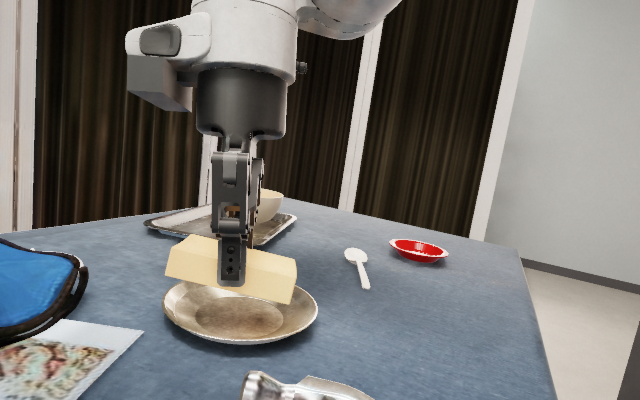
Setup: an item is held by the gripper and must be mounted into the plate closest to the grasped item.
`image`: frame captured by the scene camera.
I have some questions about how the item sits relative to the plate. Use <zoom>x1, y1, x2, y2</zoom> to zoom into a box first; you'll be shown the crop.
<zoom>80, 30, 450, 400</zoom>
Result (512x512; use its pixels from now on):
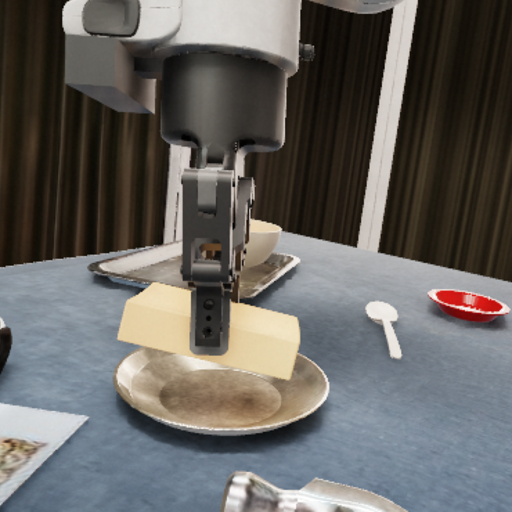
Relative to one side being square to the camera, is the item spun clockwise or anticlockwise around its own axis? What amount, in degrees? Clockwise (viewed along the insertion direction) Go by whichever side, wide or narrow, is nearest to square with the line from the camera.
2° clockwise
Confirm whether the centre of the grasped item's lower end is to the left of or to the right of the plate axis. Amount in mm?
10.4 mm left
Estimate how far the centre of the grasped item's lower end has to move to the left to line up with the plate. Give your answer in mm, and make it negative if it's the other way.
-10.4
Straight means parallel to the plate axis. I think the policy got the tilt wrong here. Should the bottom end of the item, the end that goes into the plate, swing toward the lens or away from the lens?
away
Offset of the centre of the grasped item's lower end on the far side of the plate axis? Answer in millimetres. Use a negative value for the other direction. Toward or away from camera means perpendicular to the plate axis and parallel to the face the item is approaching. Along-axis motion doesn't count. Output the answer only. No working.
-6.3
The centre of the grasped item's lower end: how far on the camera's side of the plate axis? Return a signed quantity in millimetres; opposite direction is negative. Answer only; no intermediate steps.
6.3
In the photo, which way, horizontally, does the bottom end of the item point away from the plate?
Left
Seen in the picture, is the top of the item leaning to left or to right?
right
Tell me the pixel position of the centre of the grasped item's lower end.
(212, 344)
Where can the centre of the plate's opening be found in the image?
(225, 373)
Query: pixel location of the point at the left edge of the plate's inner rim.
(119, 366)
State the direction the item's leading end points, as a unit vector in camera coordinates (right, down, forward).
[-0.26, 0.96, 0.04]
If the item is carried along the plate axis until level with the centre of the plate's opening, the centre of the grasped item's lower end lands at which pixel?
(209, 376)
